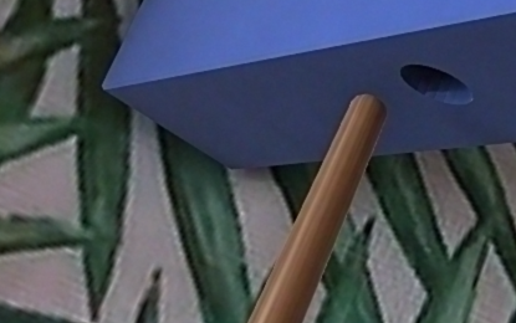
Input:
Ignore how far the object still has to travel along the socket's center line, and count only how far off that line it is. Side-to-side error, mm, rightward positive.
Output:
-4.9 mm

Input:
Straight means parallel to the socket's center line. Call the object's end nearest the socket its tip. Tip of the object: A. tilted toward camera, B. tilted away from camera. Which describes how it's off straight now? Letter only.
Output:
B
